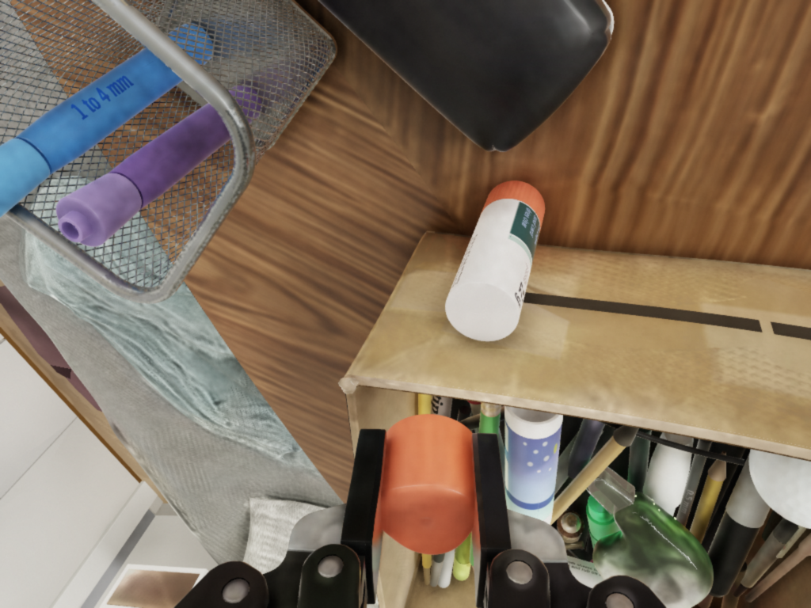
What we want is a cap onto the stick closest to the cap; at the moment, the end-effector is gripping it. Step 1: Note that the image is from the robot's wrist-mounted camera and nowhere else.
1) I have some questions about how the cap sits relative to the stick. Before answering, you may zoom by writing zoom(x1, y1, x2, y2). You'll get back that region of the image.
zoom(240, 188, 660, 608)
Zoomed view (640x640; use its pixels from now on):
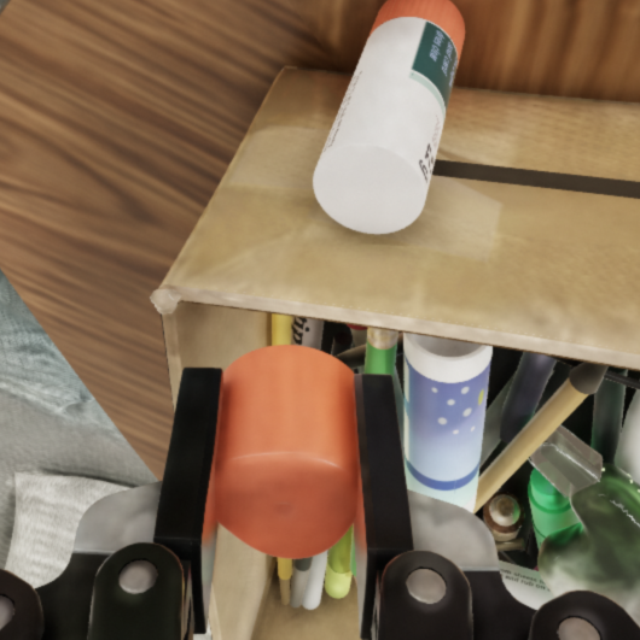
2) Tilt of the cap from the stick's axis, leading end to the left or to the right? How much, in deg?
left, 11°
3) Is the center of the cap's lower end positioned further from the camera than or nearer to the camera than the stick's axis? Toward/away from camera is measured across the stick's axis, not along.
further
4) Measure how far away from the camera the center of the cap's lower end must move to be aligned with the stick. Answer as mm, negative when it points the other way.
-7
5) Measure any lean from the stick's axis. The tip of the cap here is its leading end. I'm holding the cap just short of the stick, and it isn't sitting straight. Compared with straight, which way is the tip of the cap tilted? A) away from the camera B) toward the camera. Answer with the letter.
A
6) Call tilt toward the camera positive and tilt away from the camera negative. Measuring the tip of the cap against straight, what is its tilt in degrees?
-8°
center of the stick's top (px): [368, 190]
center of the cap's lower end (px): [290, 399]
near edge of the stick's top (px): [382, 146]
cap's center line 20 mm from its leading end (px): [285, 486]
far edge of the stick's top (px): [354, 231]
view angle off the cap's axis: 46°
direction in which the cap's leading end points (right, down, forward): [0.08, -0.53, 0.85]
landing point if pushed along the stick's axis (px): [353, 209]
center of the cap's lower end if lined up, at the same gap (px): [306, 381]
